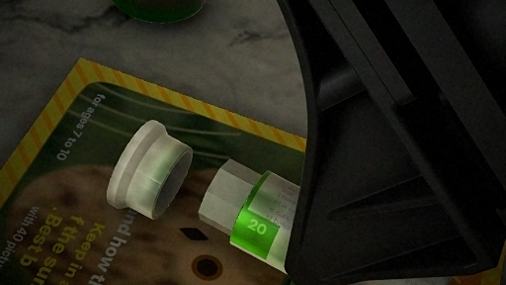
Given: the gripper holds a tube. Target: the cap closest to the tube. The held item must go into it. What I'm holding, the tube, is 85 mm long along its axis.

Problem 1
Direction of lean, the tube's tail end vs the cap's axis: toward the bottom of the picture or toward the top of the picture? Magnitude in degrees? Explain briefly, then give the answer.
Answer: Leading end at (214, 188)
50 mm back along its center line: (342, 256)
If it were straight, that would be at (341, 257)
The difference has a component of 0.8 px toward the top of the picture
At about 2.94 px/mm, that's 0.8 / 2.94 = 0.3 mm
Its tail end leans asin(0.3 / 50) = 0° that way
=> 0°

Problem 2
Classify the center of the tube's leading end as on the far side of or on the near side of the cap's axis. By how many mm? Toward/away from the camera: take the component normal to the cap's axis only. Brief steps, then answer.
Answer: Leading end at (214, 188), cap at (172, 183)
Gap along the axis ≈ 14.6 mm
Pushed straight in, it lands at (178, 169)
Its miss has a component of 1.5 px to the near side
Scale that way ≈ 0.61 px/mm
Offset = 1.5 / 0.61 = 2.5 mm
=> near side, 2.5 mm
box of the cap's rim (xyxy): [154, 152, 190, 215]
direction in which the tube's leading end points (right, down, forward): [-0.88, -0.45, 0.18]
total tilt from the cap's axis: 1°
